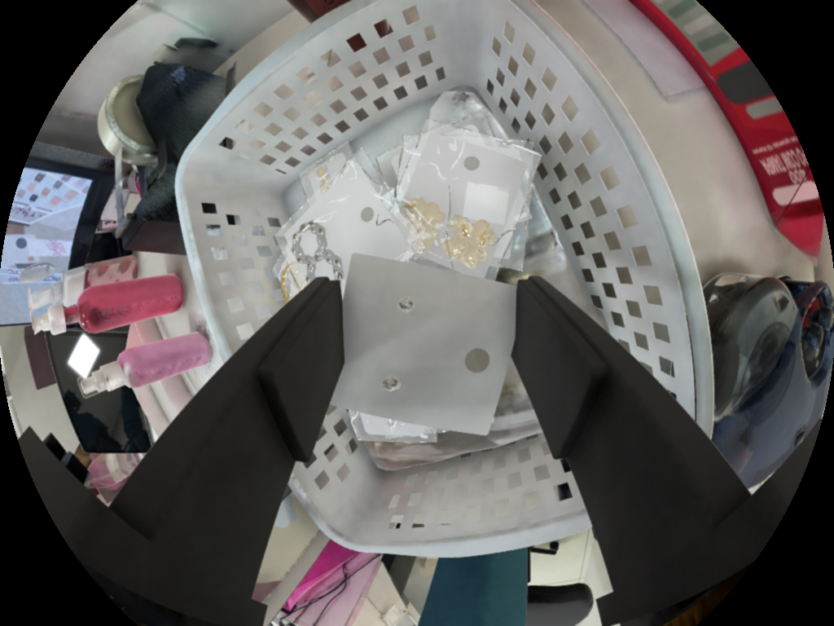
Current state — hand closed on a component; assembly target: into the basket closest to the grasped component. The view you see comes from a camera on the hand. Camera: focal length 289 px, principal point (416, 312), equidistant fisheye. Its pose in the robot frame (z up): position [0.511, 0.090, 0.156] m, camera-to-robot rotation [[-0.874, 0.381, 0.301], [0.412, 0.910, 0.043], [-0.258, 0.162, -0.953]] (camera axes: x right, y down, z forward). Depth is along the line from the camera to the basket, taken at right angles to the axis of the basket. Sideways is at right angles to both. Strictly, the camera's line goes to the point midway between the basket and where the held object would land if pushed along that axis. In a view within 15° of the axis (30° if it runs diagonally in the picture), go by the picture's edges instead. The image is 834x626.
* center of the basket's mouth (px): (385, 280)
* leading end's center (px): (423, 349)
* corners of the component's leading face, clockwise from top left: (352, 252), (525, 288), (487, 434), (328, 403)
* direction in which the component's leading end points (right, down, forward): [0.03, -0.08, 1.00]
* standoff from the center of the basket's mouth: 12.0 mm
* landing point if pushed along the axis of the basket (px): (432, 338)
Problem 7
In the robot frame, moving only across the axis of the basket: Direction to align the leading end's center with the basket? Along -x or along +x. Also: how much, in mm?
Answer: +x, 6.3 mm
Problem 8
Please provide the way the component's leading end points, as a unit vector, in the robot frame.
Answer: [0.24, -0.02, -0.97]
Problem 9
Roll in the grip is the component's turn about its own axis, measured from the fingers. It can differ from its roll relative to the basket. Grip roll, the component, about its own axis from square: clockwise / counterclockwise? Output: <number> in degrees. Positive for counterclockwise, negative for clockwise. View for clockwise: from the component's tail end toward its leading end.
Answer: -12
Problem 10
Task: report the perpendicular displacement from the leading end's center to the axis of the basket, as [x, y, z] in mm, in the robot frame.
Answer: [6.3, -22.6, 0.0]
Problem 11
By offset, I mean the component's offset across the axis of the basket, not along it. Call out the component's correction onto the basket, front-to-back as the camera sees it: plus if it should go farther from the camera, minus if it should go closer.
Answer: +4.9 mm
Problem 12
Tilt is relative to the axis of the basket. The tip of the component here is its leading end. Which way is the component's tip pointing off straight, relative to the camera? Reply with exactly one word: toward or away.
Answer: away
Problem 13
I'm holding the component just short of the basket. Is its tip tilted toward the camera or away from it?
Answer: Away from the camera.
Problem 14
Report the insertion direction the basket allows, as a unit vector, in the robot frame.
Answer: [0.00, 0.00, -1.00]
